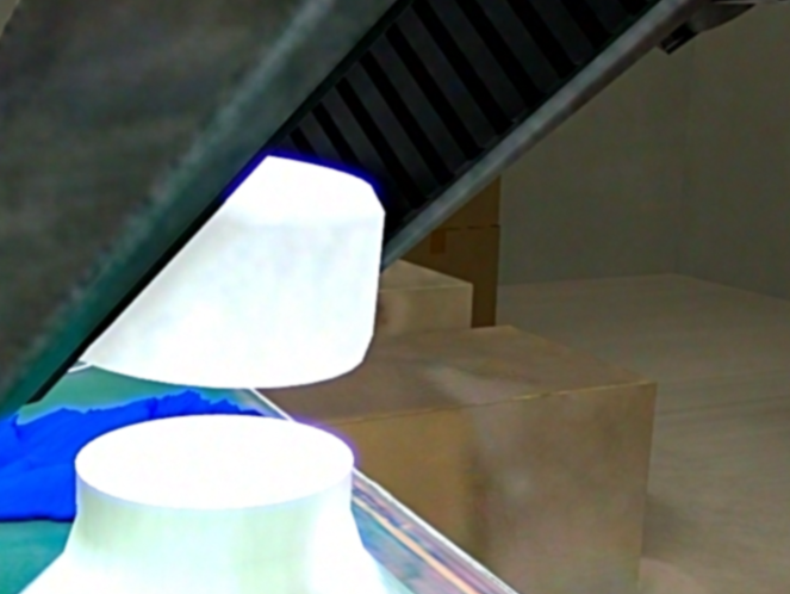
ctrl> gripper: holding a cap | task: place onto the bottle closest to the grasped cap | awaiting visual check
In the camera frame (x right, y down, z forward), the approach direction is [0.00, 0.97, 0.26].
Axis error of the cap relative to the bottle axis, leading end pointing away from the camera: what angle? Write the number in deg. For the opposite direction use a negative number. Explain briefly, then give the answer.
If it were straight, the cap would be seen about 77° from end-on
It's seen about 73° from end-on
Its top leans 77 - 73 = 4° toward the camera, so its leading end points away from the camera
Answer: +4
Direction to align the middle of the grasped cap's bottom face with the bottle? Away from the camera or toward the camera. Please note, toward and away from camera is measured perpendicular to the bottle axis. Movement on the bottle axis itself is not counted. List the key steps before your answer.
Leading end at x=202, y=331, bottle at x=214, y=456
Gap along the axis ≈ 13.7 mm
Pushed straight on, it lands at x=204, y=452
Its miss has a component of 3.8 px away from the camera
Scale that way ≈ 3.0 px/mm
Offset = 3.8 / 3.0 = 1.3 mm
Answer: Toward
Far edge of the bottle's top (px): x=213, y=415
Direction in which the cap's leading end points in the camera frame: [-0.10, 0.94, 0.32]
